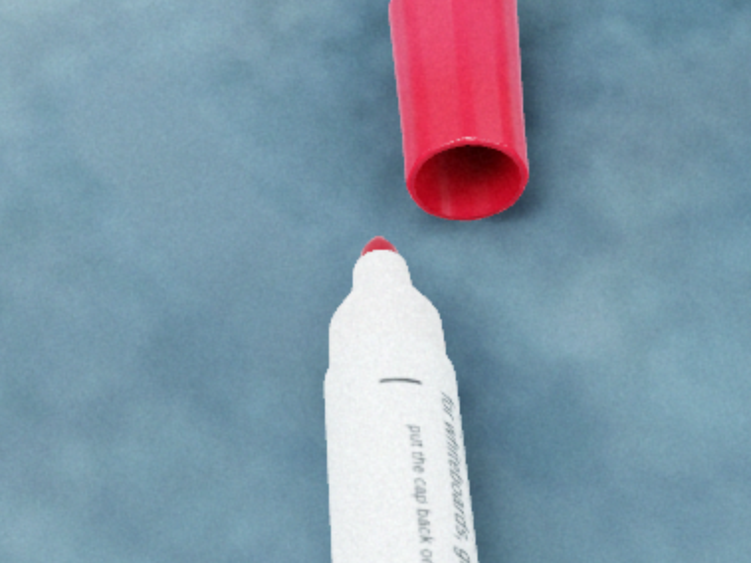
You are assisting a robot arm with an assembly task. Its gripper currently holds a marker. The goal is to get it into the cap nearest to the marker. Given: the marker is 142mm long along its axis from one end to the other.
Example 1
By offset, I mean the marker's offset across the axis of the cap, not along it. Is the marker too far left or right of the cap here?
left
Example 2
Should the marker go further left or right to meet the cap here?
right
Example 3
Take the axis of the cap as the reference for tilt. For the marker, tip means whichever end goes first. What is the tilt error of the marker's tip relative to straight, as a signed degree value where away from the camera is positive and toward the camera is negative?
+14°
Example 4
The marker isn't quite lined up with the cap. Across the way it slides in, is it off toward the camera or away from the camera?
toward
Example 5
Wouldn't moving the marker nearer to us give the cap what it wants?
No
